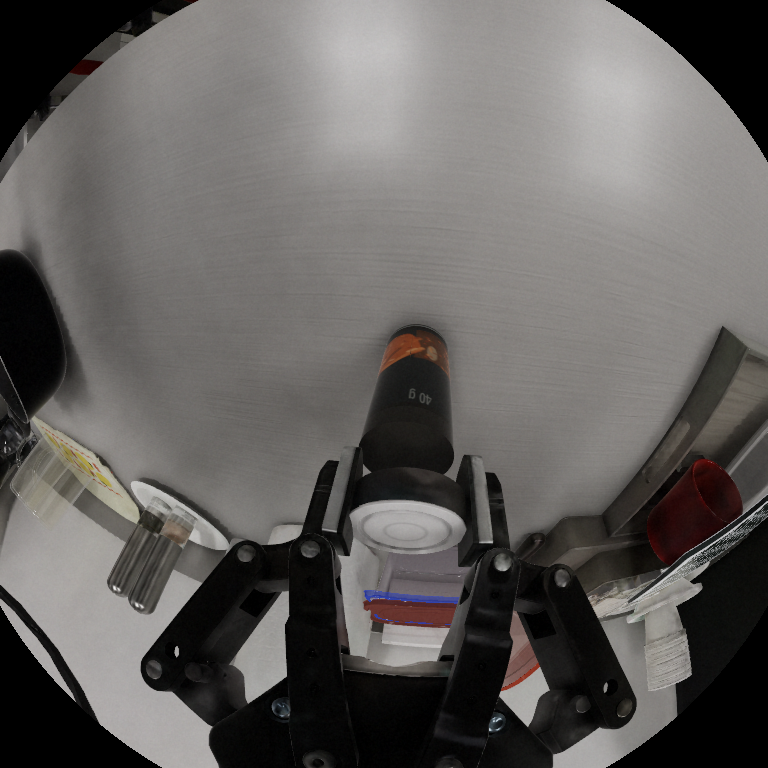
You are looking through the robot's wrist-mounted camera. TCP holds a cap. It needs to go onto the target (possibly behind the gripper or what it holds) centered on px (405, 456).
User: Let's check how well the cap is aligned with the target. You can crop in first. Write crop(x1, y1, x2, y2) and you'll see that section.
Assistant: crop(330, 350, 520, 540)
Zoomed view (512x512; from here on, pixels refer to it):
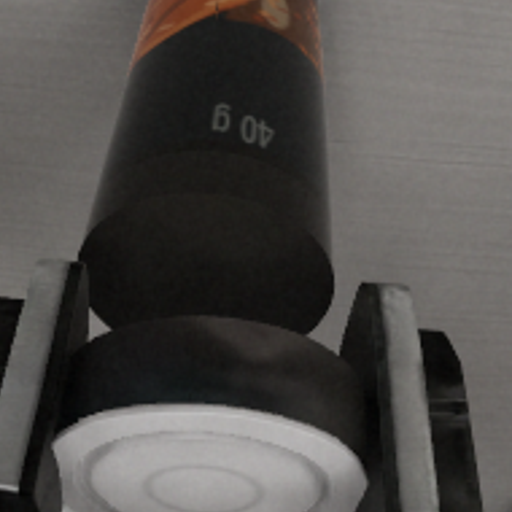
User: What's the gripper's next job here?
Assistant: Move the cap 0.29 cm left and 0.38 cm away from the camera. Then slide it straight on.
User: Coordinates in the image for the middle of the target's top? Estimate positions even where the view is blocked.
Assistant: (204, 287)
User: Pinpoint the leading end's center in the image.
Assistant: (211, 407)
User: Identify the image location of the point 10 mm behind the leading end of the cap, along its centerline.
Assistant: (205, 473)
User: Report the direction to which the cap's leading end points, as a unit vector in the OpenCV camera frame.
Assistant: [0.12, -0.60, 0.79]
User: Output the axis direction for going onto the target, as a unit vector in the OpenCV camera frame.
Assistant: [0.14, -0.59, 0.80]
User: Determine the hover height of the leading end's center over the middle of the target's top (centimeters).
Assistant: 2.40 cm
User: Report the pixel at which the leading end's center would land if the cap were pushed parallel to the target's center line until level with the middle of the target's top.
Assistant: (224, 273)
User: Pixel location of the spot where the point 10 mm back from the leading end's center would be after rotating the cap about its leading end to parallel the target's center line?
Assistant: (204, 472)
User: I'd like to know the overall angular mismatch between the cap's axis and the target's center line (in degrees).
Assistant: 1°
